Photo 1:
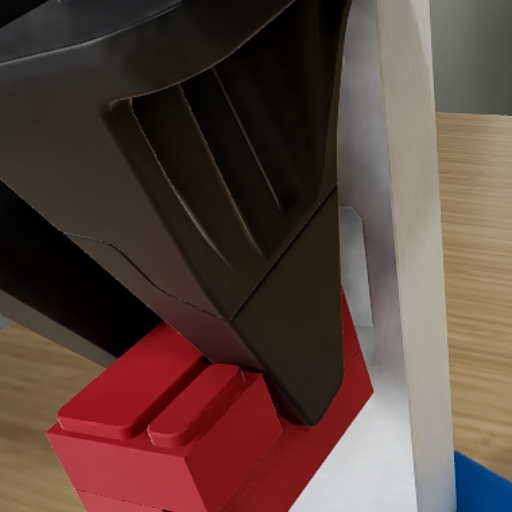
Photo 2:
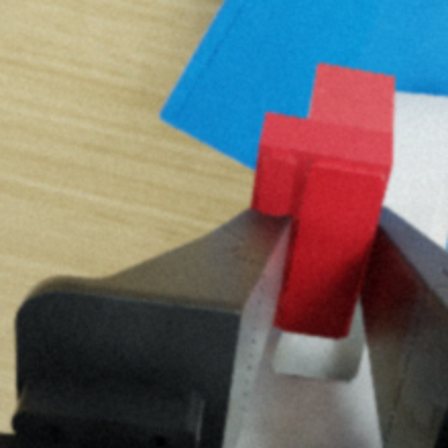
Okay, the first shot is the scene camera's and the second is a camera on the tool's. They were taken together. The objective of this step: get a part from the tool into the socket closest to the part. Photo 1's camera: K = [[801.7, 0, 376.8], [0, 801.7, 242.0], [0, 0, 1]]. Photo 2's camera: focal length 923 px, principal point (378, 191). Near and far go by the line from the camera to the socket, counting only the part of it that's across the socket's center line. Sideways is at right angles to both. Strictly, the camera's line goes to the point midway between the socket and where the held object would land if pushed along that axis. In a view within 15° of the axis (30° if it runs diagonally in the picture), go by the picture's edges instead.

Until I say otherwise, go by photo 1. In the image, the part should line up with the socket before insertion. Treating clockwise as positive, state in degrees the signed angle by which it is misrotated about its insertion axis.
-9°
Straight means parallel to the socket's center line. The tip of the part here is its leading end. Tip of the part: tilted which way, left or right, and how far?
9° to the right
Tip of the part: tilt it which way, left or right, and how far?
9° to the left
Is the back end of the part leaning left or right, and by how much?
Left, 9°
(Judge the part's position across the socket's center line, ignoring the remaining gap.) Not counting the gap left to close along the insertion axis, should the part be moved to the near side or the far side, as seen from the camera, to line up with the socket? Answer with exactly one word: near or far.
far
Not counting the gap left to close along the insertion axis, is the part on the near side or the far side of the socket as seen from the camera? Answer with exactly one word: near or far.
near
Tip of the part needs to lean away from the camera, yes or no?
Yes
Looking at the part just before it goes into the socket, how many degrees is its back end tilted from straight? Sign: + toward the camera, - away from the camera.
-8°
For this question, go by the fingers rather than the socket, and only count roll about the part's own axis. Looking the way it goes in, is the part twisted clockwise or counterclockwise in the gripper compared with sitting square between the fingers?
It's twisted clockwise in the gripper.
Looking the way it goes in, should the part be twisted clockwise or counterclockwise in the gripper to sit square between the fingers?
It should be twisted counterclockwise in the gripper.
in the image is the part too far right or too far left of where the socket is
too far right
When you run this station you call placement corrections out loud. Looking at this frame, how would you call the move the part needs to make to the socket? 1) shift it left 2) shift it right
1
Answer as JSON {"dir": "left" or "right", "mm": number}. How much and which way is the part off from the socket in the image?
{"dir": "right", "mm": 1.9}
